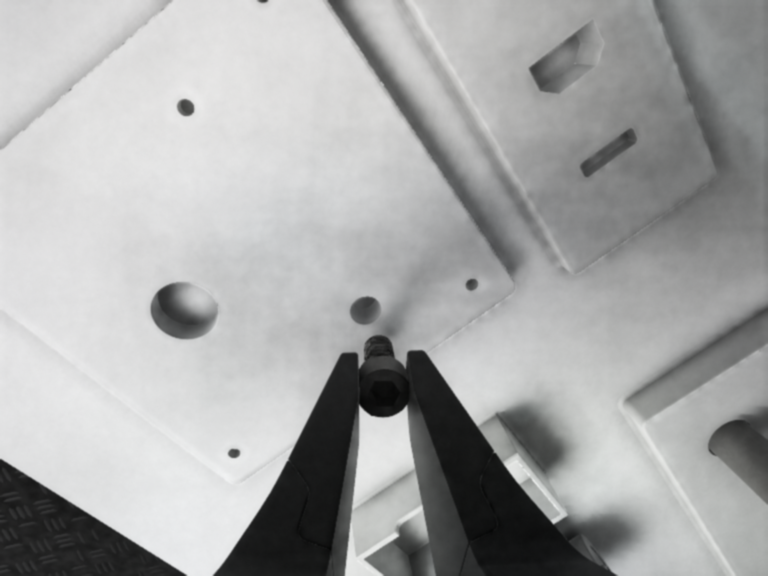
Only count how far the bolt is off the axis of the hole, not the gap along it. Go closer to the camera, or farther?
Closer.

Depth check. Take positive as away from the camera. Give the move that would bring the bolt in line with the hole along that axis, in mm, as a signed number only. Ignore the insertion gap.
-9.5

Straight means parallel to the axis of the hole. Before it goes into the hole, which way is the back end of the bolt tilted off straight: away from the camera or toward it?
The back end is tilted 10.4° toward the camera.

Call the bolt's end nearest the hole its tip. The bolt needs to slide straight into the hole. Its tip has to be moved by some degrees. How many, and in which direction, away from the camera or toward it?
10.4 degrees, toward the camera.

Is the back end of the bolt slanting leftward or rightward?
It slants leftward.

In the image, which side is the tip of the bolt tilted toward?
Right
